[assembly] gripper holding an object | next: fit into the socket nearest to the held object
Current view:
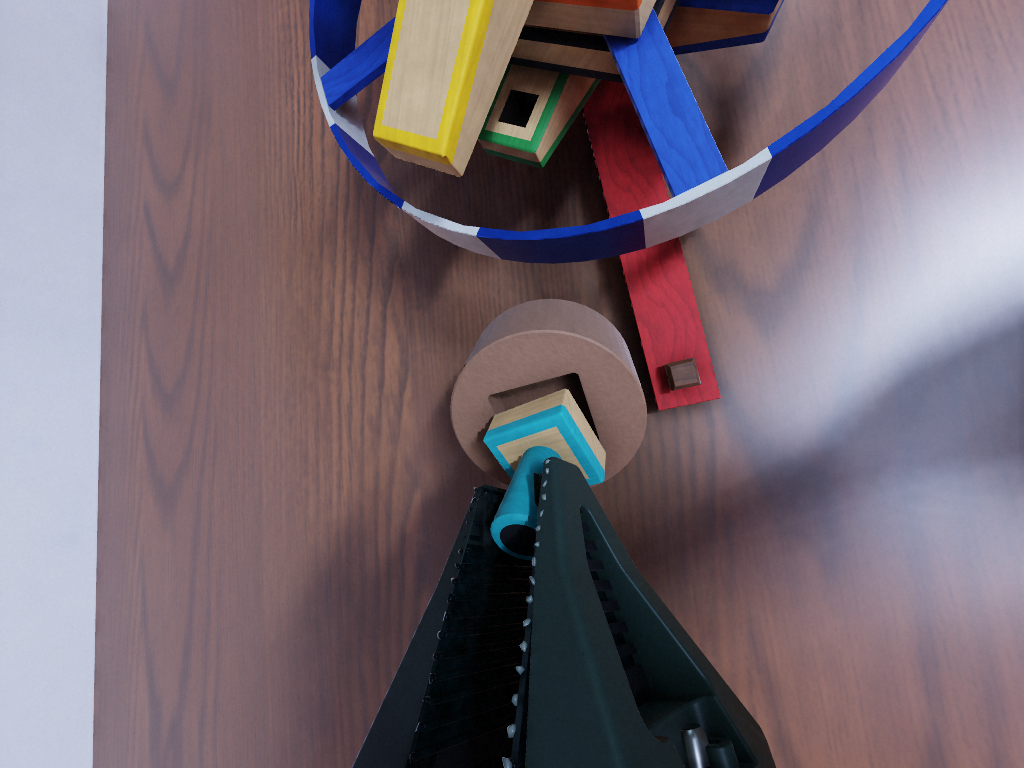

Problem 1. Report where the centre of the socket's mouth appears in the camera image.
(545, 422)
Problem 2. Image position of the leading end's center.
(549, 433)
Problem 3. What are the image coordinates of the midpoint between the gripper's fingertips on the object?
(522, 470)
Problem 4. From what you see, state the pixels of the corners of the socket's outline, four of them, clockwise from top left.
(486, 395), (577, 371), (602, 448), (518, 466)
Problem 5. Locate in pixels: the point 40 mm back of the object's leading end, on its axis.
(527, 519)
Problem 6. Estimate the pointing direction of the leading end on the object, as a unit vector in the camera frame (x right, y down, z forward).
[0.24, -0.52, 0.82]
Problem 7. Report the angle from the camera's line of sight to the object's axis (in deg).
40°
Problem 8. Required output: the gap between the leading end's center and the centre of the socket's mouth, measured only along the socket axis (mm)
5 mm
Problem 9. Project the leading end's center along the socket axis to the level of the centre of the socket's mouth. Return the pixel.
(550, 424)
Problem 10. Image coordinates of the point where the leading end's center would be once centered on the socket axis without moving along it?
(544, 430)
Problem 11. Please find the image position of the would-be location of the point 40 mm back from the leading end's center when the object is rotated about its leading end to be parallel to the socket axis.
(544, 516)
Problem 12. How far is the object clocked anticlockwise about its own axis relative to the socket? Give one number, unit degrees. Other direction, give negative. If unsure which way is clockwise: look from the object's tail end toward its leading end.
+11
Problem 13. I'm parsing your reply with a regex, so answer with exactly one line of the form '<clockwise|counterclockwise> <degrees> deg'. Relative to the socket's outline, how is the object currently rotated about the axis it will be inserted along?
counterclockwise 11 deg
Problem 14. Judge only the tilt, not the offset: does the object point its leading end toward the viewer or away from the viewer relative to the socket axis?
Toward
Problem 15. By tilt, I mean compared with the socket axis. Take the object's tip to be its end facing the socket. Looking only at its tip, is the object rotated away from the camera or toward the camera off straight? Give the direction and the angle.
Toward the camera, 4°
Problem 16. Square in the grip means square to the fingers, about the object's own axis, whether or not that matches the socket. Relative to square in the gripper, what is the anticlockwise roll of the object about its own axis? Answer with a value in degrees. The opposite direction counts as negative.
-6
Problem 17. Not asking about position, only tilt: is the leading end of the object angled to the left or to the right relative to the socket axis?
Right
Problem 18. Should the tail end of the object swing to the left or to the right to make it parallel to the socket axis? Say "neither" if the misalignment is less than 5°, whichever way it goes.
Right
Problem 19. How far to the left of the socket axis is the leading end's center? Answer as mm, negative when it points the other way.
-2
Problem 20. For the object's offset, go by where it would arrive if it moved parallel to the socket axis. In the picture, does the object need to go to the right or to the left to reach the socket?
It needs to go to the left.
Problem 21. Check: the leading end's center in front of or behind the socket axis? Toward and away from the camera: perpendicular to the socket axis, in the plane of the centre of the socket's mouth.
Behind
